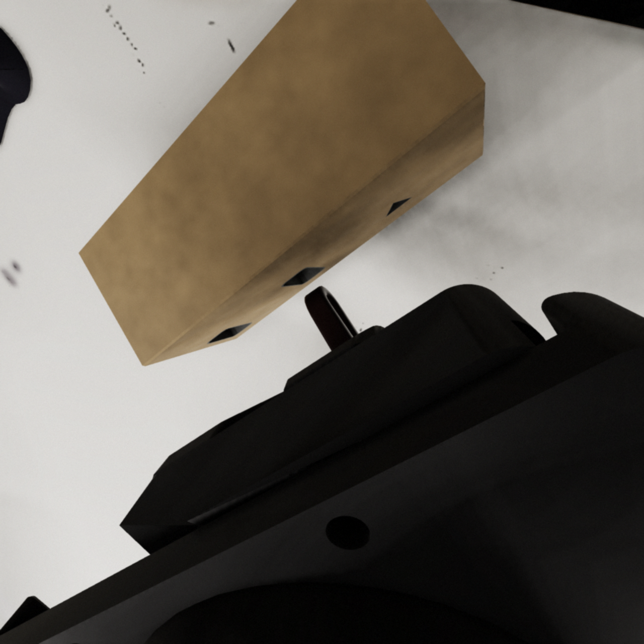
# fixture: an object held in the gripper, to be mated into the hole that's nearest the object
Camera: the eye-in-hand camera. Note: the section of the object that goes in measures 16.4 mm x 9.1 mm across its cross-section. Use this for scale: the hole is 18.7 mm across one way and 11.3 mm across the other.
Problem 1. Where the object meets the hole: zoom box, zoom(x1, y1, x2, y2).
zoom(260, 250, 360, 350)
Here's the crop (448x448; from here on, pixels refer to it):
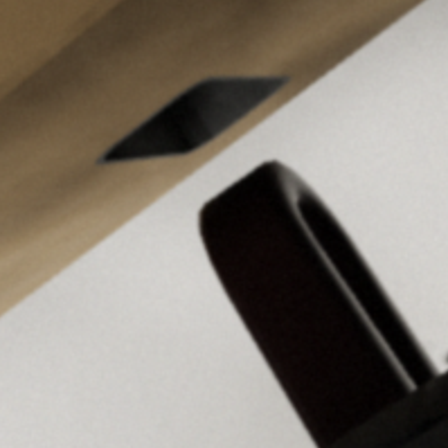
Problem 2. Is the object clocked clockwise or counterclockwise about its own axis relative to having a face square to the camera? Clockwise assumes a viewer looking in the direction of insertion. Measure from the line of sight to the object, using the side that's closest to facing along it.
Counterclockwise
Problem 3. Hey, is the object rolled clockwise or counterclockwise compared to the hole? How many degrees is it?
Clockwise, 8°
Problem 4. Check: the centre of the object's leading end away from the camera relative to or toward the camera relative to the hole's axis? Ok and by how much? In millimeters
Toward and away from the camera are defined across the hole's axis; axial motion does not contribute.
Toward, 2 mm
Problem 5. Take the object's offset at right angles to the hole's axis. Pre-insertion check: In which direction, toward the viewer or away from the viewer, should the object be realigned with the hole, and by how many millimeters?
Away from the viewer, 2 mm
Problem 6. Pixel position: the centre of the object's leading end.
(238, 180)
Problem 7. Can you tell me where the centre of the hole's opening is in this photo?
(197, 118)
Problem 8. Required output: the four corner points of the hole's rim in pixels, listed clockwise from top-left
(94, 162), (200, 80), (291, 78), (194, 151)
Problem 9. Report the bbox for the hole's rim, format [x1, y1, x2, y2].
[94, 78, 291, 162]
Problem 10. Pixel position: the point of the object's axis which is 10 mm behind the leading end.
(303, 283)
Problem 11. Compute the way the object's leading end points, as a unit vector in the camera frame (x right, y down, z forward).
[-0.52, -0.84, 0.11]
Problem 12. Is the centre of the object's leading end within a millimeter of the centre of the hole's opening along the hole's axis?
No
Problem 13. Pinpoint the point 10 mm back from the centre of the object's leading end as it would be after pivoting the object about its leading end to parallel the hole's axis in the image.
(303, 283)
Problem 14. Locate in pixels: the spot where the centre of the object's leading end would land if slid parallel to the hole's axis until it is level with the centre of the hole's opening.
(196, 113)
